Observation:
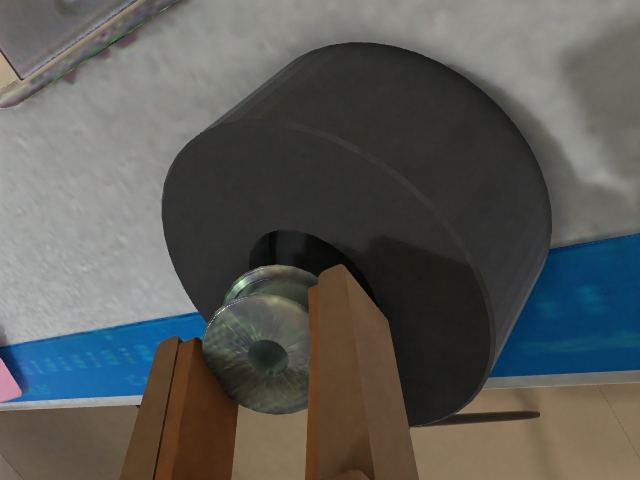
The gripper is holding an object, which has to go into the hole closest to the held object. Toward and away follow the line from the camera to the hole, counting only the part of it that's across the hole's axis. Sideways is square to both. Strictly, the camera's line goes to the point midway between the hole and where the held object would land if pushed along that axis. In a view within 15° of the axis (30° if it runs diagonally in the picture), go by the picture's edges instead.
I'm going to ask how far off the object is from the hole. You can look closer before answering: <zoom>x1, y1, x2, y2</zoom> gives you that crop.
<zoom>200, 200, 450, 450</zoom>
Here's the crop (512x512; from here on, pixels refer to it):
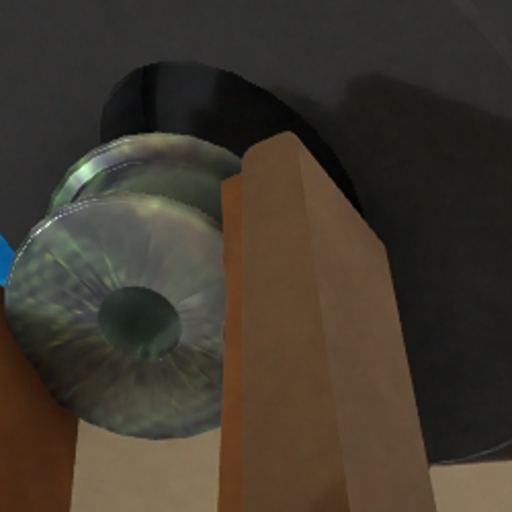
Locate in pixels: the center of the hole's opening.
(227, 187)
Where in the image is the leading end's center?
(172, 250)
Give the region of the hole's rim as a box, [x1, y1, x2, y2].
[99, 61, 365, 305]
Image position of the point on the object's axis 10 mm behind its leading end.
(141, 318)
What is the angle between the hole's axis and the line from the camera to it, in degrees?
52°
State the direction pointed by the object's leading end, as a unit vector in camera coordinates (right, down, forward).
[0.18, -0.40, 0.90]
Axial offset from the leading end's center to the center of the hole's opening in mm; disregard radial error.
8.8 mm
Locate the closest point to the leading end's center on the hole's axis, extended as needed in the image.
(171, 256)
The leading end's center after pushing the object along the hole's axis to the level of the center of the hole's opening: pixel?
(228, 181)
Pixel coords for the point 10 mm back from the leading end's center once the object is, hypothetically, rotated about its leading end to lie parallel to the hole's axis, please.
(101, 335)
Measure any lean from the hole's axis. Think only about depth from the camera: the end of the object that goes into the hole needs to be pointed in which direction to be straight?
Toward the camera
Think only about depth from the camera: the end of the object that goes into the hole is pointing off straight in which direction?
Away from the camera
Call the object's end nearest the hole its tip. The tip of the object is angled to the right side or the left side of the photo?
It is angled to the left side.
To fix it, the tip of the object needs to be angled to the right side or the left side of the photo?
It needs to be angled to the right side.
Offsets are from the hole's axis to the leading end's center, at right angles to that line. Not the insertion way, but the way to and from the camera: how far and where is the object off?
0.7 mm too close to the camera
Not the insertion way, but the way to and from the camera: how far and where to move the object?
0.7 mm farther from the camera
